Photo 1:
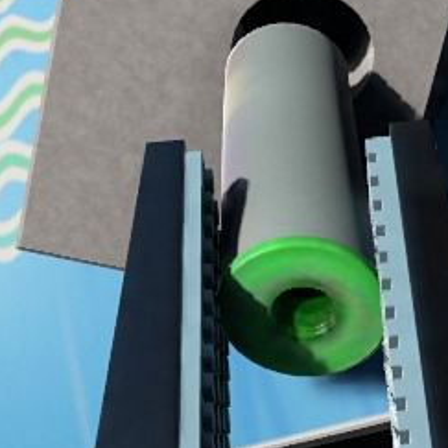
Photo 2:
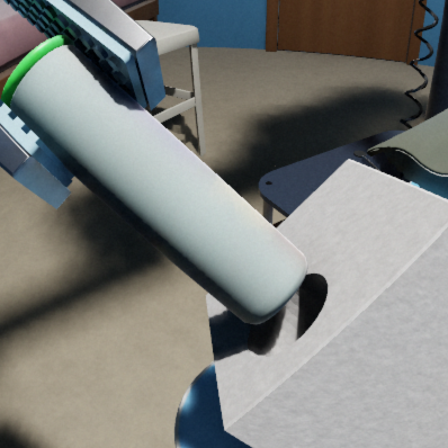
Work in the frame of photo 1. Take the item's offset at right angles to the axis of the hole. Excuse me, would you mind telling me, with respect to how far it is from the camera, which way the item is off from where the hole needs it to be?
Too far from the camera
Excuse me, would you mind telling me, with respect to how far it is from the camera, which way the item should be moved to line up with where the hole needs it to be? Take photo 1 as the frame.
Nearer the camera
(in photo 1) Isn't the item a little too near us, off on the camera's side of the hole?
No
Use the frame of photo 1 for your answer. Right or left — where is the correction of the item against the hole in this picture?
Right
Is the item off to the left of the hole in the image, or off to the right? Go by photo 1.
It's off to the left.
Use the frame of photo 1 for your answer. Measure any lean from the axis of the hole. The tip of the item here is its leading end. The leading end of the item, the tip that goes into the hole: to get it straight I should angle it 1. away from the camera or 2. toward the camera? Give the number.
1
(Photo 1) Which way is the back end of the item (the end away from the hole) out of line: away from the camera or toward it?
Away from the camera
